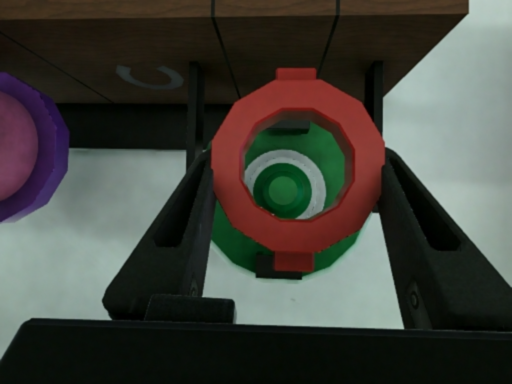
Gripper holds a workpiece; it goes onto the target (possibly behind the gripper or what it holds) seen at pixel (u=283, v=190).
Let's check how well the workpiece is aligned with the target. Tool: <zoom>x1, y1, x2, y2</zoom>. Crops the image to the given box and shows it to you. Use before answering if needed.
<zoom>140, 10, 450, 320</zoom>
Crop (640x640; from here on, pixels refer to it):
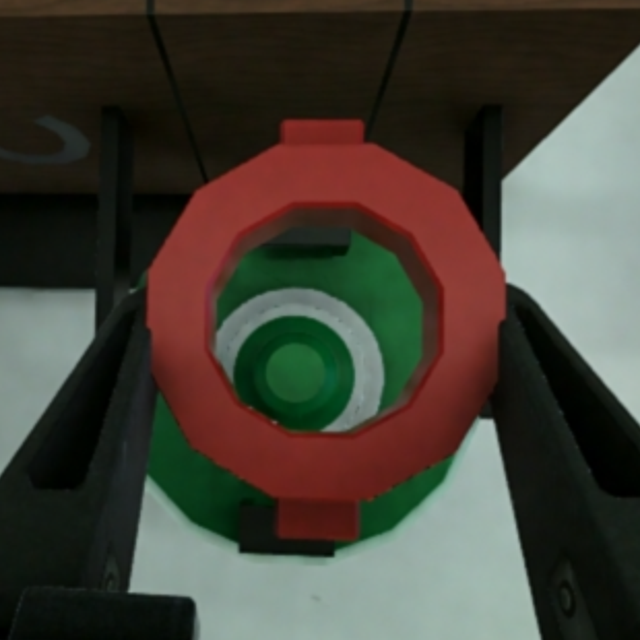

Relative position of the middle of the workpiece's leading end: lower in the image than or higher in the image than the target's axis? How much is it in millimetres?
higher, 7 mm

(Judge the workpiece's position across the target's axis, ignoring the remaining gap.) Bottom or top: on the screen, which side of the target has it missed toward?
top
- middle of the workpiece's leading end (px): x=318, y=328
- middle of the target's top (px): x=295, y=372
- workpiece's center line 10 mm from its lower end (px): x=321, y=321
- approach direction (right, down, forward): [0.06, 0.04, 1.00]
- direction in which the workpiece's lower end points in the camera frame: [0.06, 0.05, 1.00]
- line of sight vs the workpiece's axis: 8 degrees

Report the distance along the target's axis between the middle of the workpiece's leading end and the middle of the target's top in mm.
Unclear from nearly end-on: probably 21 to 38 mm. A look from the side would settle it.
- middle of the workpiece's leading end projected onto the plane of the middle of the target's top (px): x=311, y=341
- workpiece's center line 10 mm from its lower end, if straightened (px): x=321, y=322
